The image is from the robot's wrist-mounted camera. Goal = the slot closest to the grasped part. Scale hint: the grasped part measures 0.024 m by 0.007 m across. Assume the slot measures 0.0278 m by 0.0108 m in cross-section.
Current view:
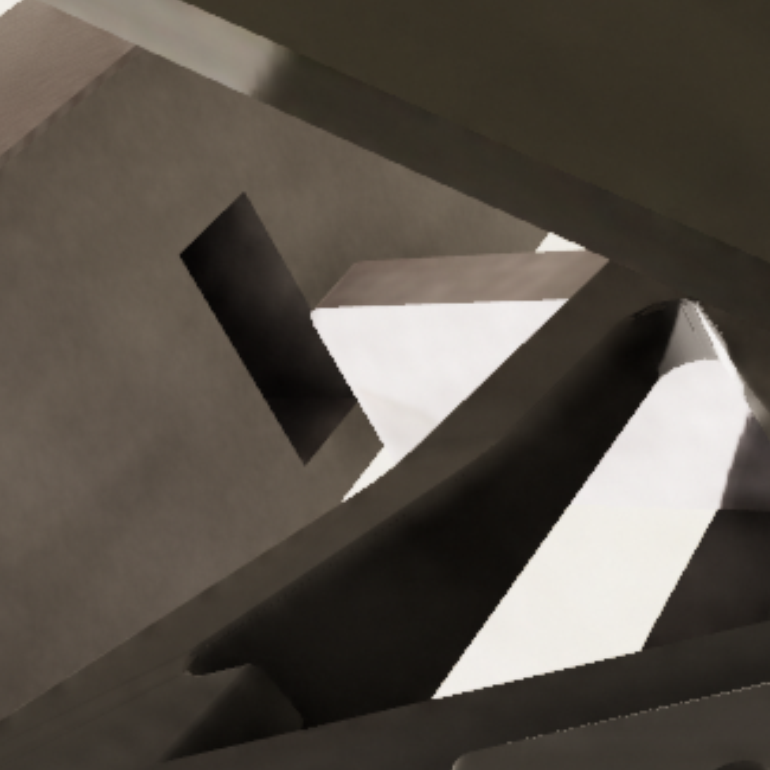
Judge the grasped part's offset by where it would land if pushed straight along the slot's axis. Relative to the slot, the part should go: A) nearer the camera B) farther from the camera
B
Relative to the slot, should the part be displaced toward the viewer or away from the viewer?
Away from the viewer
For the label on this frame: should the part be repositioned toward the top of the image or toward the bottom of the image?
Top
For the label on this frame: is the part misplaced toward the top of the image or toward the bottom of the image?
Bottom
